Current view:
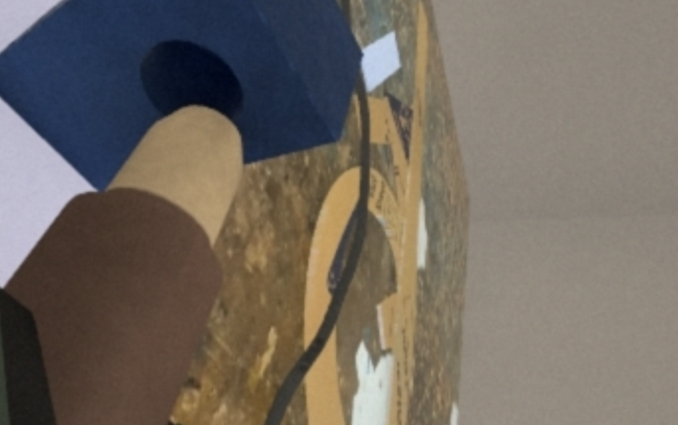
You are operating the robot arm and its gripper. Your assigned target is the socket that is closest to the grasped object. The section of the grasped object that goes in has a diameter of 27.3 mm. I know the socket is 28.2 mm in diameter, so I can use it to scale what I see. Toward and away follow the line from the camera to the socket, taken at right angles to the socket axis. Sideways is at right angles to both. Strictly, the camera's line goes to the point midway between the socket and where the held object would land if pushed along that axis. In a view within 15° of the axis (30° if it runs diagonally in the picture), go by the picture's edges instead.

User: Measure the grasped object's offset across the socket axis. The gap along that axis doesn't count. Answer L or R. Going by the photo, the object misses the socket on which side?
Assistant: R
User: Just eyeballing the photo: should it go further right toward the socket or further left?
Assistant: It should go further left.
